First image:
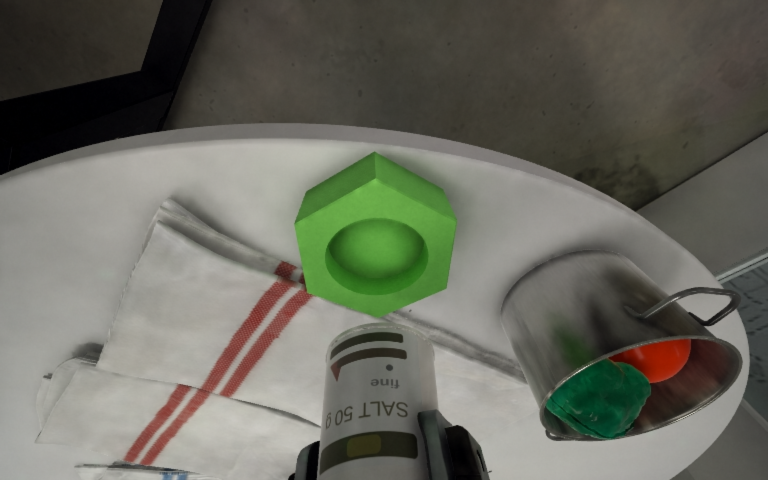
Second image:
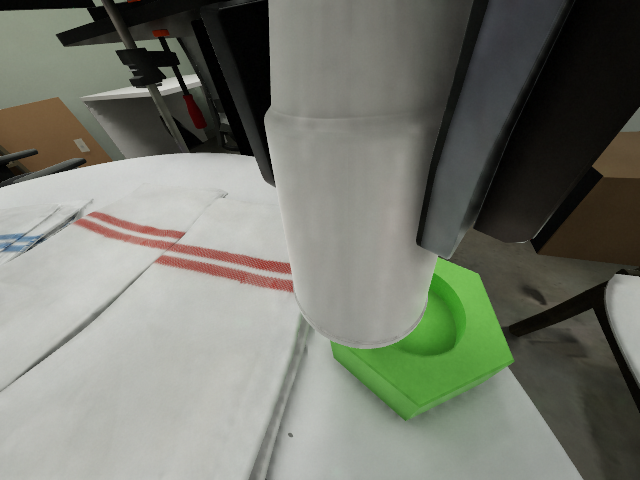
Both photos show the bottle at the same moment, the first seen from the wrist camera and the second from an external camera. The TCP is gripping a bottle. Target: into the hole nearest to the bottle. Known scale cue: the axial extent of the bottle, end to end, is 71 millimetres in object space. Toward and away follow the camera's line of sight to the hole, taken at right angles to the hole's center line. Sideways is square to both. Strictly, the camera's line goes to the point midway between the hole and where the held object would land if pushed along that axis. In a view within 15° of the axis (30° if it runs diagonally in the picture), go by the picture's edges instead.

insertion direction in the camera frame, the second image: [0.12, 0.72, 0.68]
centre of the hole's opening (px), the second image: [408, 301]
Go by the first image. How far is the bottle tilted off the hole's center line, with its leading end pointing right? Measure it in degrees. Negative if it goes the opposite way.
1
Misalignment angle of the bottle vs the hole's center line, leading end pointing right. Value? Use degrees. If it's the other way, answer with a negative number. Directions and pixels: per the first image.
1
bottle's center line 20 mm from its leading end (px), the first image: [381, 402]
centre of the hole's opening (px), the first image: [377, 260]
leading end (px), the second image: [356, 279]
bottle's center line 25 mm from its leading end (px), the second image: [355, 223]
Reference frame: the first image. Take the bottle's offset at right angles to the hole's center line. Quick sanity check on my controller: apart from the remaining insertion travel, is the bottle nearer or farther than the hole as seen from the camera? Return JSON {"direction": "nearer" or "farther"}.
{"direction": "farther"}
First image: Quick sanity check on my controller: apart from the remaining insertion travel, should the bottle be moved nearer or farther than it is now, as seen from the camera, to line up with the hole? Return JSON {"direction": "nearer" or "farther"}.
{"direction": "nearer"}
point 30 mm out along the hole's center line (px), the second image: [421, 258]
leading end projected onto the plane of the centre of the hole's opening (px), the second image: [356, 322]
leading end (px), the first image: [380, 355]
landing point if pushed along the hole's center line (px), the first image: [378, 301]
